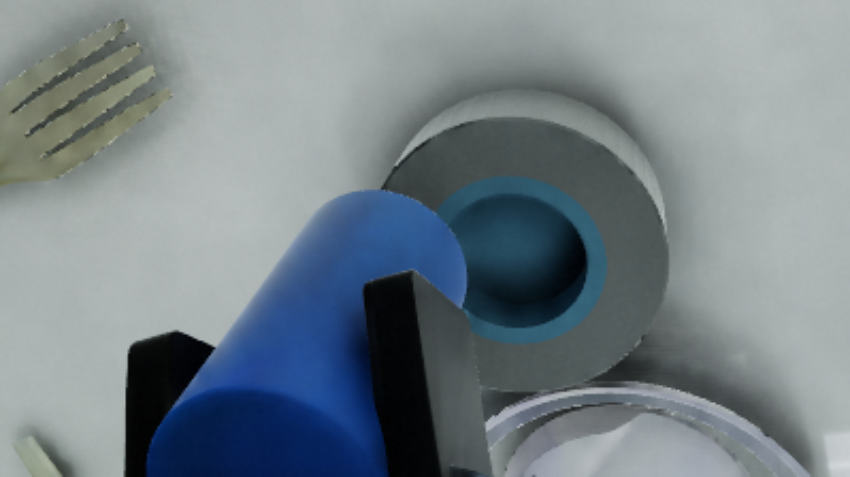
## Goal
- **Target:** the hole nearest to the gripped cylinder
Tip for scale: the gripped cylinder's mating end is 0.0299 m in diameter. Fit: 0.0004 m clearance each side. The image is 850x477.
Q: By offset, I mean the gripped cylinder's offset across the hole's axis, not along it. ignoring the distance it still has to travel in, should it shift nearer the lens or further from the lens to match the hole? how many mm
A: further from the lens, 8 mm
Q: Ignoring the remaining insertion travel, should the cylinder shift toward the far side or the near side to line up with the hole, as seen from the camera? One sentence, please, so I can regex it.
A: It should shift toward the far side.
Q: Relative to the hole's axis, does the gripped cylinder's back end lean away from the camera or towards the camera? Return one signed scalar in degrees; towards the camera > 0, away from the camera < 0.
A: -1
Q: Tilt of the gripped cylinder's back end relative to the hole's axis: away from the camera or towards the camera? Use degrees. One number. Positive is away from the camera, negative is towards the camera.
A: 1
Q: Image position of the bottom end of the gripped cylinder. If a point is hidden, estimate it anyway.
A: (380, 270)
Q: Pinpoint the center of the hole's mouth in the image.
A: (512, 262)
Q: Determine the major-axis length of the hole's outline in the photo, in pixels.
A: 149 px
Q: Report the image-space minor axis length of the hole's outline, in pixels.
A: 132 px
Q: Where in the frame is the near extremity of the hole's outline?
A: (537, 198)
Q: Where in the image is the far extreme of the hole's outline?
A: (488, 322)
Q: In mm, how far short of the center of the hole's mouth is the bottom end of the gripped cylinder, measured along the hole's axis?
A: 39 mm
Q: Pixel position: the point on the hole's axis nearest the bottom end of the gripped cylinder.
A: (489, 359)
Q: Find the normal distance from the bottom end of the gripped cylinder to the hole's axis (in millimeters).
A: 24 mm
